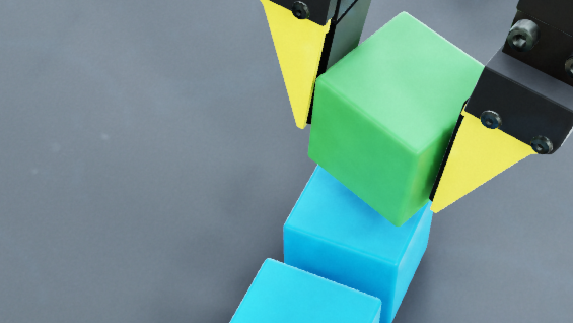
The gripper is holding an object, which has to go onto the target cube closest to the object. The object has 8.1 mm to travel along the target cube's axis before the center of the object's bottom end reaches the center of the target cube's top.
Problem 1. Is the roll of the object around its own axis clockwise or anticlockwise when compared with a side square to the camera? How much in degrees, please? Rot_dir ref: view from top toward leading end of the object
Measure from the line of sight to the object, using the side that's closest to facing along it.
Clockwise, 31°
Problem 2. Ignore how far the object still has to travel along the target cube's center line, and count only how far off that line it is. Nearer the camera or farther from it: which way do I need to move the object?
Nearer the camera.
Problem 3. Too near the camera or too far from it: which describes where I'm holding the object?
Too far from it.
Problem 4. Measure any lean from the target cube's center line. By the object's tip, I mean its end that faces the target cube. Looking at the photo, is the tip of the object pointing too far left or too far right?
It's pointing too far left.
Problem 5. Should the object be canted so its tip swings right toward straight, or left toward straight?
Right
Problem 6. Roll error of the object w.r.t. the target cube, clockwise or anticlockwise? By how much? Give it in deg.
Clockwise, 20°
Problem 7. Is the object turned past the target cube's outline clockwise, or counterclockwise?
clockwise
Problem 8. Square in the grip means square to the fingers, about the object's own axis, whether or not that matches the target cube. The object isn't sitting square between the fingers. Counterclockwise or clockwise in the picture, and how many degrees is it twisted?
Clockwise, 12°
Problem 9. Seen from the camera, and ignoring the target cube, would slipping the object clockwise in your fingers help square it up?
No
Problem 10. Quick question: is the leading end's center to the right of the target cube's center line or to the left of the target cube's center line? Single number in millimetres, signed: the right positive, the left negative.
6
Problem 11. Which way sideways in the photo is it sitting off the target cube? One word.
right
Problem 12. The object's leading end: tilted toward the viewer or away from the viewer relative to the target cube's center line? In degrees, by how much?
Away, 4°
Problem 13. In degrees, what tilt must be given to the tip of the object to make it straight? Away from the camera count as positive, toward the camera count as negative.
-4°
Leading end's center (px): [392, 157]
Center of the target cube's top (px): [361, 201]
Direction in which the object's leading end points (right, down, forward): [0.05, 0.52, 0.86]
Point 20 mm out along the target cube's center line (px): [365, 148]
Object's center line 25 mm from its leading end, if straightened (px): [400, 85]
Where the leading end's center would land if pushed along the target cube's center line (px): [389, 178]
